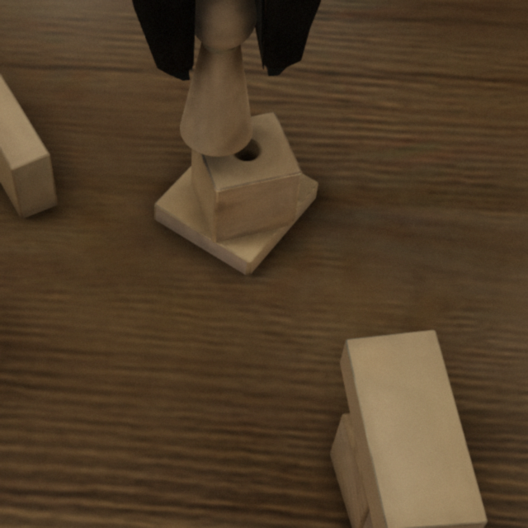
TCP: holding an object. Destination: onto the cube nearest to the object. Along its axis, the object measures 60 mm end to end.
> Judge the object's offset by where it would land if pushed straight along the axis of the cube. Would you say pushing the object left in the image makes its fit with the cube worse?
Yes
